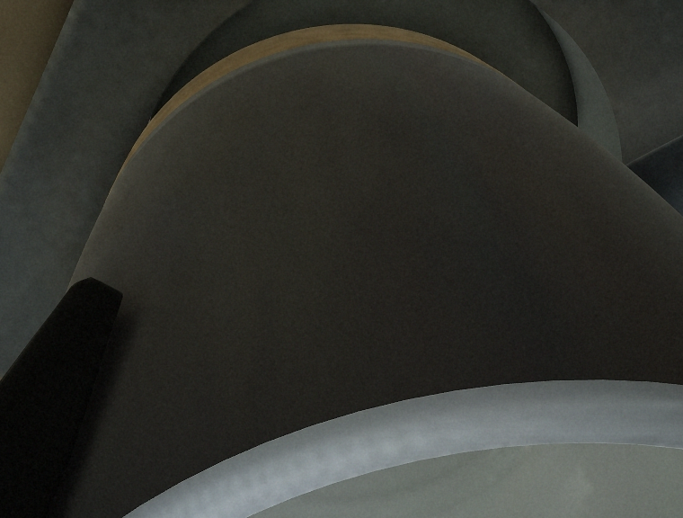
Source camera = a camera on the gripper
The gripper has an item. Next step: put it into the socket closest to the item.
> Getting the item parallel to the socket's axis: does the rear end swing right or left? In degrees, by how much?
Left, 1°
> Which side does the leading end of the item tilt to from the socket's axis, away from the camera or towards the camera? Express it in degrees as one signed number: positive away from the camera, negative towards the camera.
0
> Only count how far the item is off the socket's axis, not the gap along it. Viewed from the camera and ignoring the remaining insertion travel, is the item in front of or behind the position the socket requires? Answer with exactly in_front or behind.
behind
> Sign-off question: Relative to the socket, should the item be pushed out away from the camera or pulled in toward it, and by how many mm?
In toward the camera, 4 mm
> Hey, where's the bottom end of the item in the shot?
[337, 258]
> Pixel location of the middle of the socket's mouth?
[375, 212]
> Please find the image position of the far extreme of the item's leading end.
[379, 449]
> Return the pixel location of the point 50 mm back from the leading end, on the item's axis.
[377, 444]
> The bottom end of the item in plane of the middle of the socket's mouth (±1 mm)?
No
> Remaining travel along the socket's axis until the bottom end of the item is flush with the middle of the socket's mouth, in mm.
6 mm
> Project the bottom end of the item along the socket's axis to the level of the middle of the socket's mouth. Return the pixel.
[335, 241]
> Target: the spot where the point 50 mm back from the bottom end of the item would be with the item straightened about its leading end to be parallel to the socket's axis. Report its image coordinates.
[368, 448]
